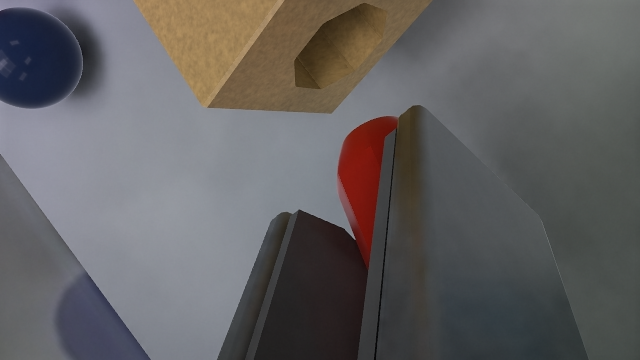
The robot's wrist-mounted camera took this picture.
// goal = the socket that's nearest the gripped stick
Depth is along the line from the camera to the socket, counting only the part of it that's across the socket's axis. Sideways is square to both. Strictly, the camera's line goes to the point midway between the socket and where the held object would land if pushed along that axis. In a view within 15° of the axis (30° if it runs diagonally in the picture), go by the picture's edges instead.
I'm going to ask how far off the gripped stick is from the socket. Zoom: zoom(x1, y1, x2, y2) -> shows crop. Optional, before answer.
zoom(190, 0, 420, 230)
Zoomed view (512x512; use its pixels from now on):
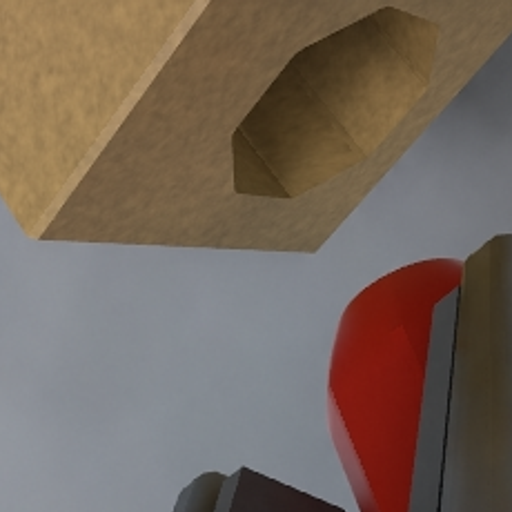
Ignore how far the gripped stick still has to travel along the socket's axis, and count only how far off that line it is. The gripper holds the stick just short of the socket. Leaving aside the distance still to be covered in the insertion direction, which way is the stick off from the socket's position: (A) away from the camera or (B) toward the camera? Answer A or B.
A
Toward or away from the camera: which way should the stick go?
Toward the camera
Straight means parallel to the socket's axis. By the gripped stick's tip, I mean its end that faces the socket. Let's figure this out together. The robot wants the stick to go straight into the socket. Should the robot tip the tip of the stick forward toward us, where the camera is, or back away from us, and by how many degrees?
Forward toward us, 10 degrees.
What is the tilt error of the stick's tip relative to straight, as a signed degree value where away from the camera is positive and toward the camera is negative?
+10°
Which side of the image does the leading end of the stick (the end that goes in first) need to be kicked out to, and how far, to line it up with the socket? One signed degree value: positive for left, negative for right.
11°
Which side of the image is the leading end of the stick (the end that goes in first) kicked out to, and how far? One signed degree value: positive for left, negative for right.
-11°
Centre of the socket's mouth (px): x=335, y=110
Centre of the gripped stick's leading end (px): x=407, y=302
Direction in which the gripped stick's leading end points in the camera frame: [-0.32, -0.84, 0.44]
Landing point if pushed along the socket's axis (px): x=298, y=160
